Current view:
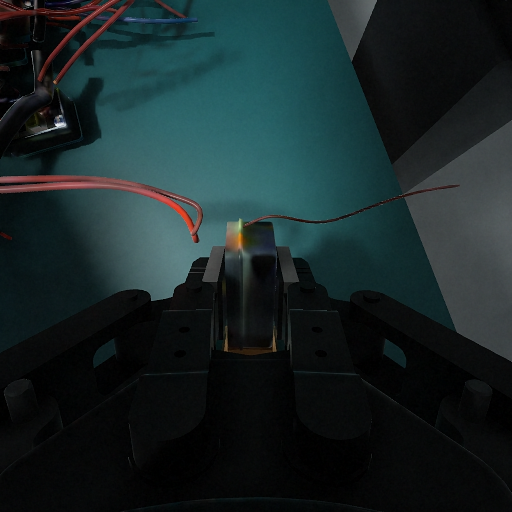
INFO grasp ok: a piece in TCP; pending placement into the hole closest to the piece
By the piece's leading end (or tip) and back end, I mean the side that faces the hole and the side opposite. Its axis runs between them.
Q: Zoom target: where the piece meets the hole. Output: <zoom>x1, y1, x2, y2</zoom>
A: <zoom>100, 130, 410, 440</zoom>
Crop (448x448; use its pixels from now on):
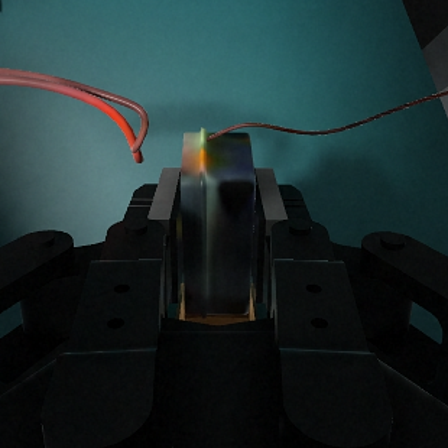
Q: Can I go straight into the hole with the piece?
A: Not yet. Swing the piece's back end 19° away from the camera, pivoting on its leading end. Then slide it straight in.
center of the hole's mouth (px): (217, 305)
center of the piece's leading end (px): (216, 289)
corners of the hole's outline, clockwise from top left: (183, 283), (249, 282), (256, 330), (177, 331)
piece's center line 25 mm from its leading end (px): (216, 222)
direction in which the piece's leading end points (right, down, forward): [-0.01, 0.83, 0.55]
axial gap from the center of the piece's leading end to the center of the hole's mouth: 5.3 mm
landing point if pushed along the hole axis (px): (216, 305)
